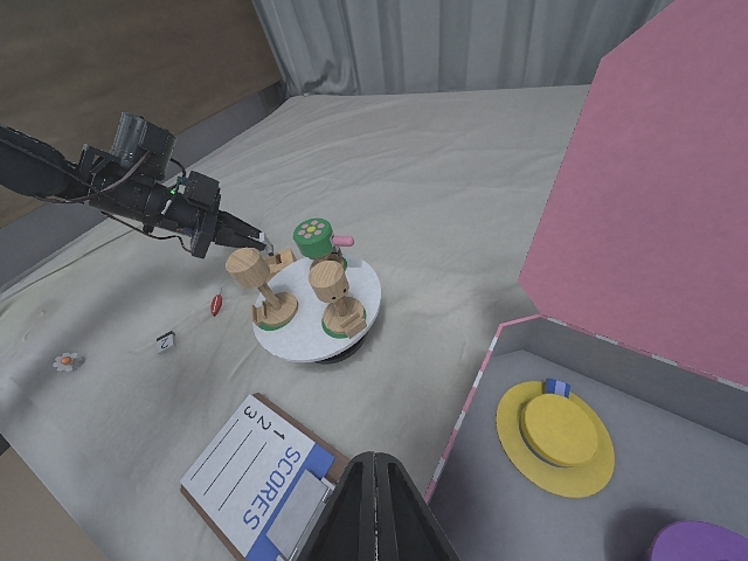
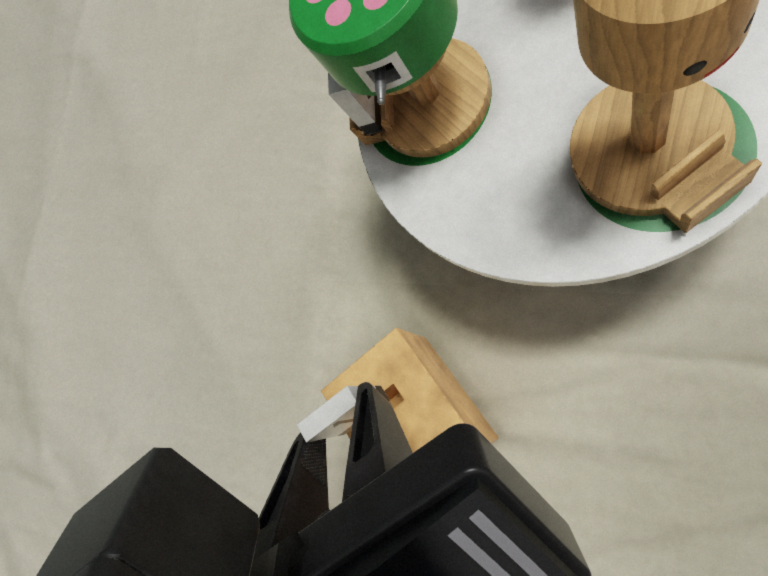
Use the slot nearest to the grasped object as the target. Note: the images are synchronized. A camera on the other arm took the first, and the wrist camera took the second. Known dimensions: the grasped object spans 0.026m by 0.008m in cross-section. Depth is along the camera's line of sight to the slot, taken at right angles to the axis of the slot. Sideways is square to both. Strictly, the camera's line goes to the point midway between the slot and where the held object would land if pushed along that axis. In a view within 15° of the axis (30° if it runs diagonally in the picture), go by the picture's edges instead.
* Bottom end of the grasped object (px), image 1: (272, 251)
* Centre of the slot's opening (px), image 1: (278, 259)
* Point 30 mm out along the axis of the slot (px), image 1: (271, 247)
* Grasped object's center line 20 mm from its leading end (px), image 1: (266, 243)
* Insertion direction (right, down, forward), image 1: [0.16, 0.65, 0.75]
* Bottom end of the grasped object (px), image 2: (364, 409)
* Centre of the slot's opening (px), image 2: (377, 409)
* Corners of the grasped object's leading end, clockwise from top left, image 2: (337, 418), (382, 385), (391, 400), (346, 434)
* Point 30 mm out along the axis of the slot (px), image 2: (348, 409)
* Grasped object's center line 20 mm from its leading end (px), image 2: (343, 412)
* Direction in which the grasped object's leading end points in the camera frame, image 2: [0.37, 0.16, 0.91]
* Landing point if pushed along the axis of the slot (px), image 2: (384, 409)
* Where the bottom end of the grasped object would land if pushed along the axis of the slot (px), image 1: (277, 260)
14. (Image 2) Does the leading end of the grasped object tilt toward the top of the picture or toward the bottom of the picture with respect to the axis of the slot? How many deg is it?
2.4° up
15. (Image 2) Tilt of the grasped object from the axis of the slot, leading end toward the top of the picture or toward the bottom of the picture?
Up
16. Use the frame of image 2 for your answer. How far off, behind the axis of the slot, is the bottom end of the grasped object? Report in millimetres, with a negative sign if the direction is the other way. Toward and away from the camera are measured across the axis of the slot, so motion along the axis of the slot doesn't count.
-4
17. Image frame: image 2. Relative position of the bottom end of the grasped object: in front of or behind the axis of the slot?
In front
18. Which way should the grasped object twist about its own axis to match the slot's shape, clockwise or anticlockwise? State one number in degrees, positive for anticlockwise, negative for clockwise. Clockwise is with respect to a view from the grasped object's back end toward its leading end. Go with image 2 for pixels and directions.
2.2
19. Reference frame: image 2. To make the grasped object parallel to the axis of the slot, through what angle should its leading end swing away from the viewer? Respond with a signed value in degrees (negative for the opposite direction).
-1.3
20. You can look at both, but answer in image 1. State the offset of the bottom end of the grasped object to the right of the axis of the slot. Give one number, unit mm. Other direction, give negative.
-3
